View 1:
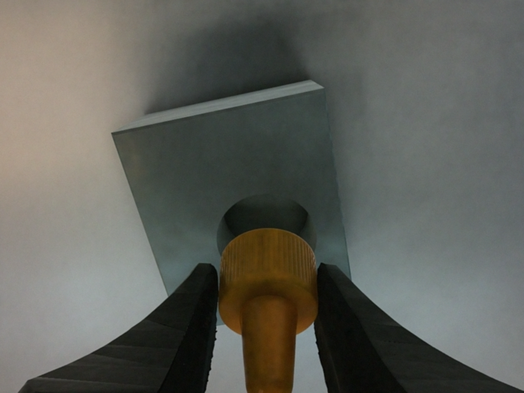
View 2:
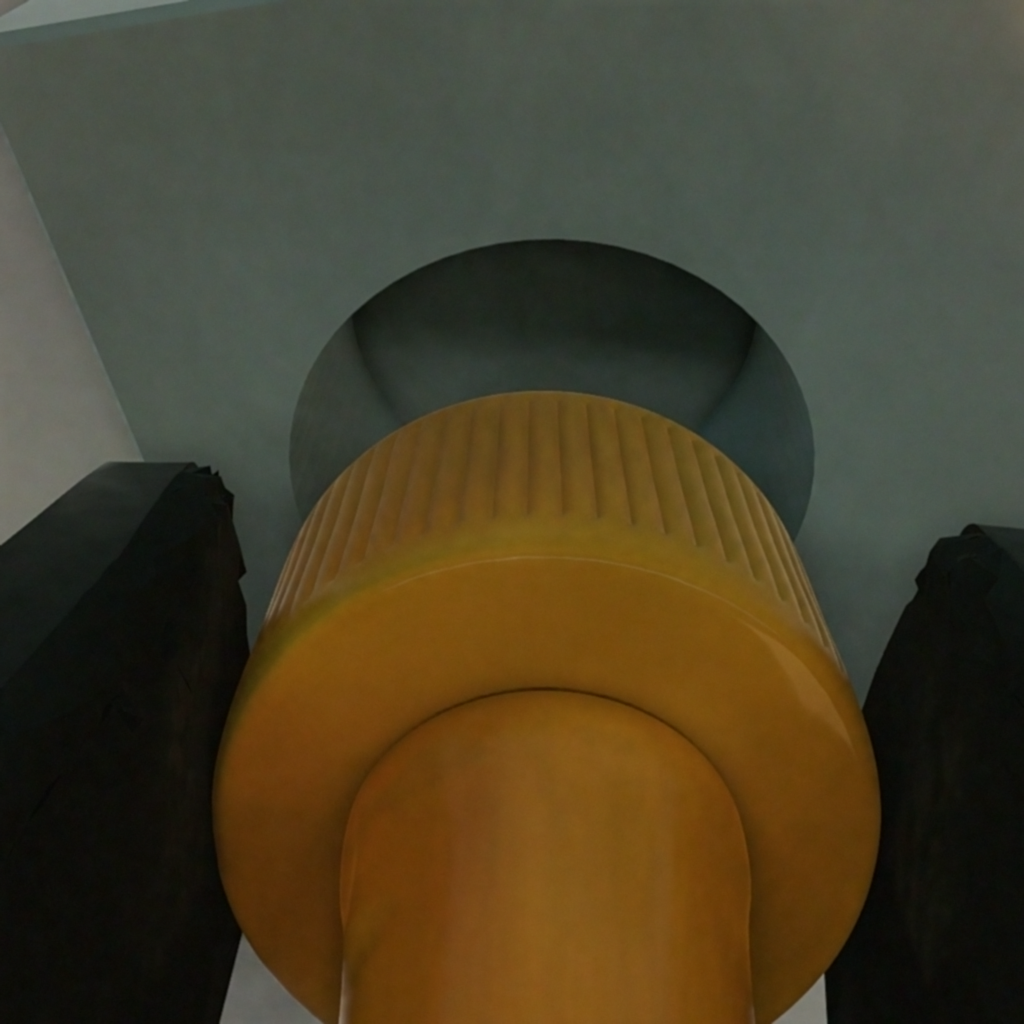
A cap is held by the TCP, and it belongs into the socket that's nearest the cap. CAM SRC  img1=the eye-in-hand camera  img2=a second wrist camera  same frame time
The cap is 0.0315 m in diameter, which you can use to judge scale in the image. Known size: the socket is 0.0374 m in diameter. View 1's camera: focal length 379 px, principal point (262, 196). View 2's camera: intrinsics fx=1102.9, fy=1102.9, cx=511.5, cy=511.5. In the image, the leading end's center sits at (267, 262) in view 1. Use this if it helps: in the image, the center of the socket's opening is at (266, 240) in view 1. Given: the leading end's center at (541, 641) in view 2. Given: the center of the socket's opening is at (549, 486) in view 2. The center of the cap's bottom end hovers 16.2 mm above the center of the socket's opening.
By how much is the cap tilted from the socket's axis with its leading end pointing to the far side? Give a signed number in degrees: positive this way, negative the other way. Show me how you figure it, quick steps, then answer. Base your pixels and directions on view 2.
If it were straight, the cap would be seen about 43° from end-on
It's seen about 28° from end-on
Its back end leans 43 - 28 = 15° to the near side, so its leading end points to the far side
=> 15

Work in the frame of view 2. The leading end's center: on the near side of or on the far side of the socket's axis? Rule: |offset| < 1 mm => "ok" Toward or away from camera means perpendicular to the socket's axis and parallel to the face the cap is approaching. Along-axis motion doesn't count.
ok

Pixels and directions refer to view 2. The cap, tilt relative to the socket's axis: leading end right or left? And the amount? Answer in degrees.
Left, 1 deg
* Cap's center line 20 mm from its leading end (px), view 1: (268, 313)
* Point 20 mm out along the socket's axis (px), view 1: (267, 268)
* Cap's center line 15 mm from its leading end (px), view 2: (543, 789)
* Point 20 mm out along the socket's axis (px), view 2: (544, 686)
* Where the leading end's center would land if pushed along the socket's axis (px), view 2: (545, 486)
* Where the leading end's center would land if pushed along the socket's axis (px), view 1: (267, 240)
